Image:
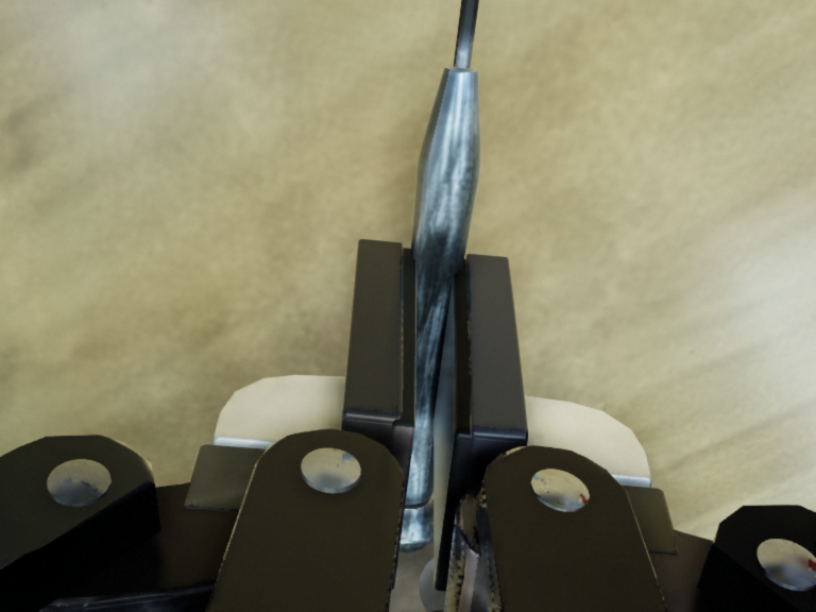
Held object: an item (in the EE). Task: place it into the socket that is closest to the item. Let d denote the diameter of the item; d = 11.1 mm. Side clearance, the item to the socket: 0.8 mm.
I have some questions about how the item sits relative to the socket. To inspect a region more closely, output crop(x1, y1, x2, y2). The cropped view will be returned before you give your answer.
crop(200, 222, 590, 612)
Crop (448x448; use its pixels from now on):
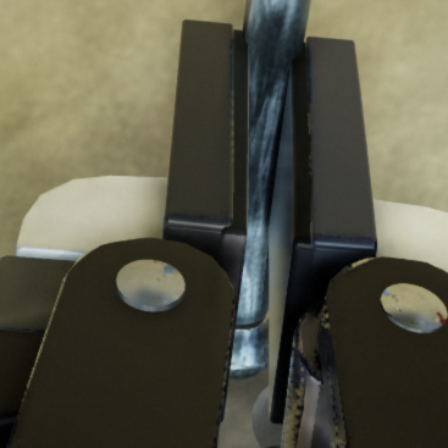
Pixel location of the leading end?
(231, 358)
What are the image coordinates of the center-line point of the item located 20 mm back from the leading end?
(249, 222)
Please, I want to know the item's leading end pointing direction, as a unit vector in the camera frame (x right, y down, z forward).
[-0.10, 0.90, 0.43]
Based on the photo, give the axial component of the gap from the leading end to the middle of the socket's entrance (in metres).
0.0031
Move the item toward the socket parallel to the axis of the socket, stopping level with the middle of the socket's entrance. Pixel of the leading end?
(229, 372)
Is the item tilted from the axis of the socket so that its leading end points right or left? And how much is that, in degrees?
3 deg right
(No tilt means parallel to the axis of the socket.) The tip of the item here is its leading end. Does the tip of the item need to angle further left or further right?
Further left
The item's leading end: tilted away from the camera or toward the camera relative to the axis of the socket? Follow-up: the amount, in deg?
18 deg toward
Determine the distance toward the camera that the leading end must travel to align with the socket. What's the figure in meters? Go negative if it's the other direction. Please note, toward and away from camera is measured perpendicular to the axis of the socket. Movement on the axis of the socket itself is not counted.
0.0043
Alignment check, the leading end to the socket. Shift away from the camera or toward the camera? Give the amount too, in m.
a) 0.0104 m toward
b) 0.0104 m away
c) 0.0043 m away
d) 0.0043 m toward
d
